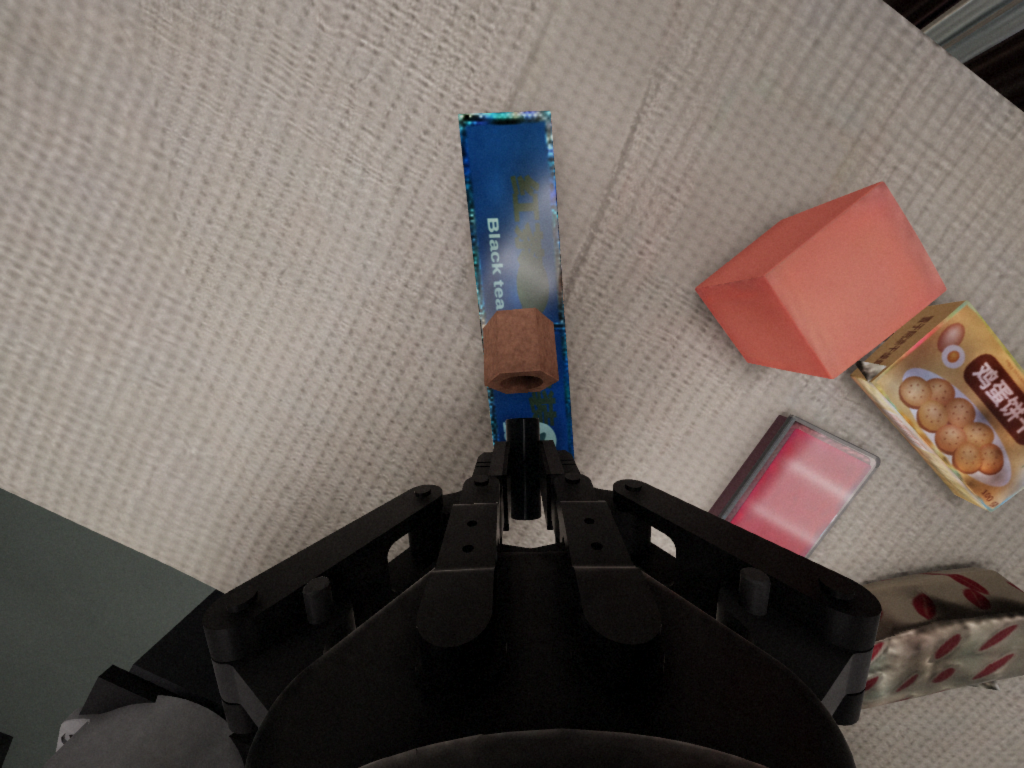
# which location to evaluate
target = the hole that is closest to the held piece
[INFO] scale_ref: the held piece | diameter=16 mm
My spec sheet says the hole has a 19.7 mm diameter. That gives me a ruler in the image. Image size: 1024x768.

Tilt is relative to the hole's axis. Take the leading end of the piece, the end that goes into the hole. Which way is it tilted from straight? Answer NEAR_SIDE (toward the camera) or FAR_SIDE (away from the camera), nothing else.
NEAR_SIDE

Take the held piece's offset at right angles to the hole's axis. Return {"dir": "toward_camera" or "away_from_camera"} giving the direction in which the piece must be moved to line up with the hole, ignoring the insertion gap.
{"dir": "toward_camera"}
